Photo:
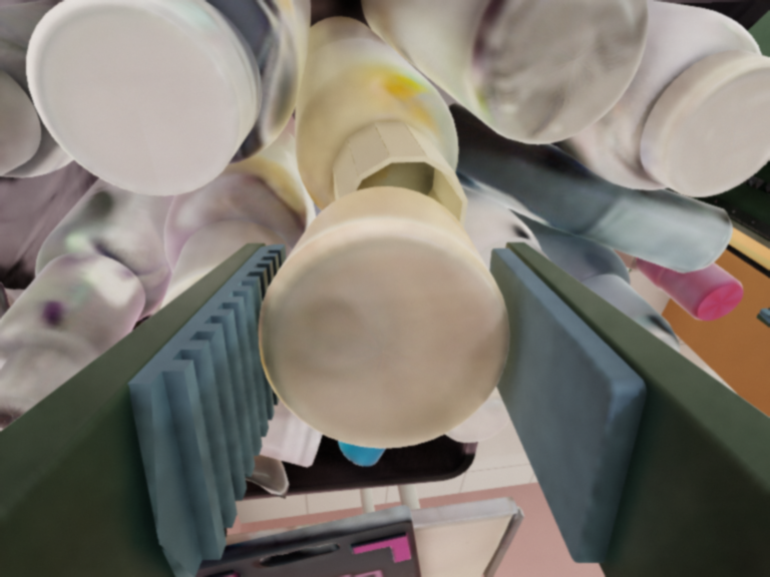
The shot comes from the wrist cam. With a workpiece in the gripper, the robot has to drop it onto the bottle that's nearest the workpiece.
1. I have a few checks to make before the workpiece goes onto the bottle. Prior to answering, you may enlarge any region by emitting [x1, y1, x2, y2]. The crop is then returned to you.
[130, 50, 610, 530]
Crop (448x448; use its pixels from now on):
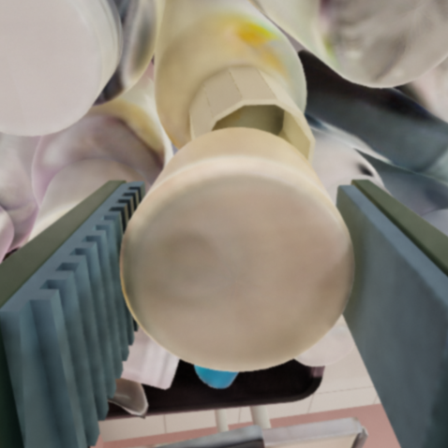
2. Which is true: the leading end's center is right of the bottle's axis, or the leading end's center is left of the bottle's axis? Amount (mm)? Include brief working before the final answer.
Leading end at [238, 212], bottle at [256, 158]
Gap along the axis ≈ 22.4 mm
Pushed straight on, it lands at [225, 166]
Its miss has a component of 31.9 px left
Scale that way ≈ 3.6 px/mm
Offset = 31.9 / 3.6 = 8.9 mm
=> 8.9 mm left
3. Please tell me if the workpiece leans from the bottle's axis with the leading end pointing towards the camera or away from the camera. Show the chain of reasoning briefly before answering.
Leading end at [238, 212]
30 mm back along its center line: [240, 274]
If it were straight, that would be at [266, 310]
The difference has a component of 36.0 px towards the camera
At about 4.03 px/mm, that's 36.0 / 4.03 = 8.9 mm
Its rear end leans asin(8.9 / 30) = 17° that way, so its leading end points away from the camera
=> Away
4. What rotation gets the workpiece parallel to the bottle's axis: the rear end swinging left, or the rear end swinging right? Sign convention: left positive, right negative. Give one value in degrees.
-4
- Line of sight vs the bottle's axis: 30°
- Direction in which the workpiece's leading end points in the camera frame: [-0.01, -0.36, 0.93]
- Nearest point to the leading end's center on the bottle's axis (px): [275, 202]
